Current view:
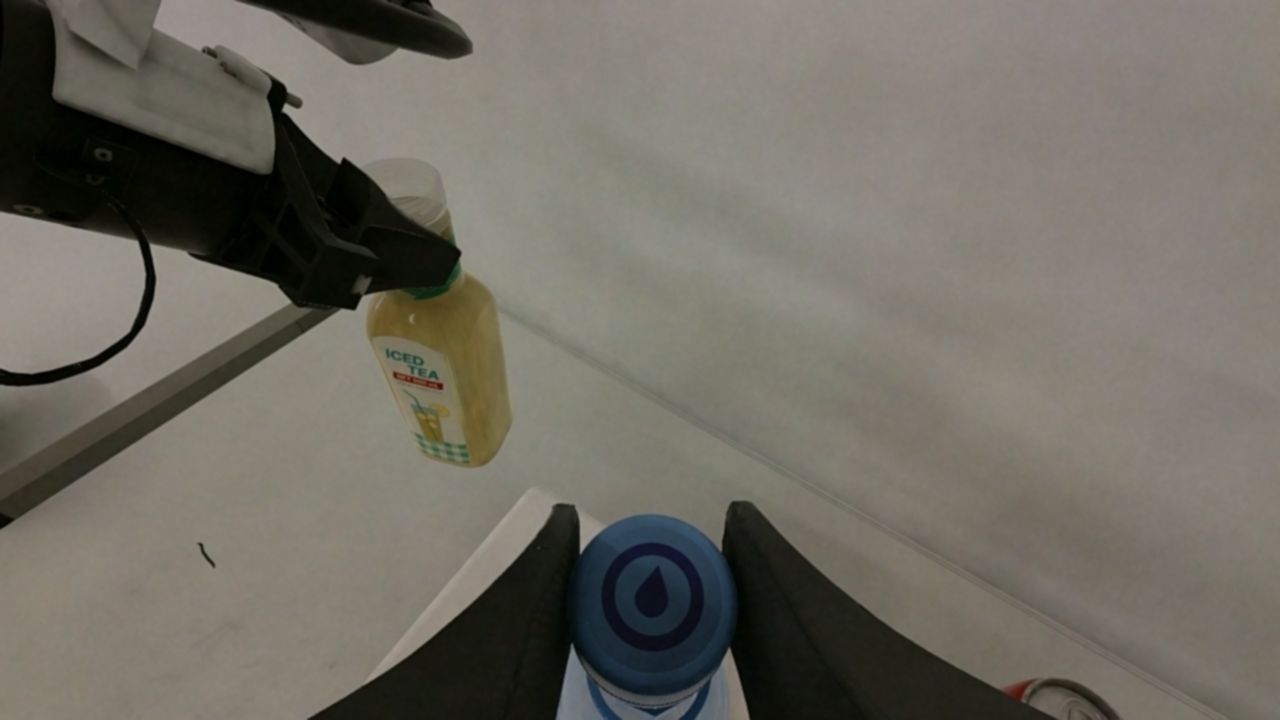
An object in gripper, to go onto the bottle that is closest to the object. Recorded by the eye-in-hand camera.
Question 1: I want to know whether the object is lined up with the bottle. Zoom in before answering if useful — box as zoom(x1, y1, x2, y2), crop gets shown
zoom(530, 470, 780, 720)
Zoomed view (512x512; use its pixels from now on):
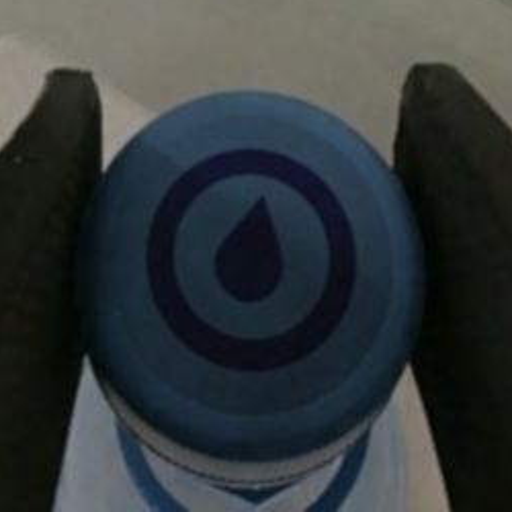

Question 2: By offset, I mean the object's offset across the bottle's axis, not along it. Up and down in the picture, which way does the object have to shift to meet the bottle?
Down

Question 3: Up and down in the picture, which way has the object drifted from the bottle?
Up

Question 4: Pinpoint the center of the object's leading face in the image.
(245, 293)

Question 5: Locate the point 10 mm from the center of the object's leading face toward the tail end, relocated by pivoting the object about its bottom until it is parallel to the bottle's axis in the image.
(253, 262)

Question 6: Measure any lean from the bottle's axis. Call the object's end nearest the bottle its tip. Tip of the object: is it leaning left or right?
Right.

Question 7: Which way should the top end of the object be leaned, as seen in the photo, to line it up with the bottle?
Right

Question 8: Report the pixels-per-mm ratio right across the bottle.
8.4

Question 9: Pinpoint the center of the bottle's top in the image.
(250, 376)

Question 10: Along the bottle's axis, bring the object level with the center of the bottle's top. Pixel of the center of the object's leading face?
(226, 368)

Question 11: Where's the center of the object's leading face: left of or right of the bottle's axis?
left

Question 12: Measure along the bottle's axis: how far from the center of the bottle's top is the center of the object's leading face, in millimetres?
Hard to tell when looking along the axis: probably 26 to 41 mm. A look from the side would help.

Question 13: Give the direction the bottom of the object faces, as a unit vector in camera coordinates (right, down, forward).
[-0.02, 0.63, 0.77]
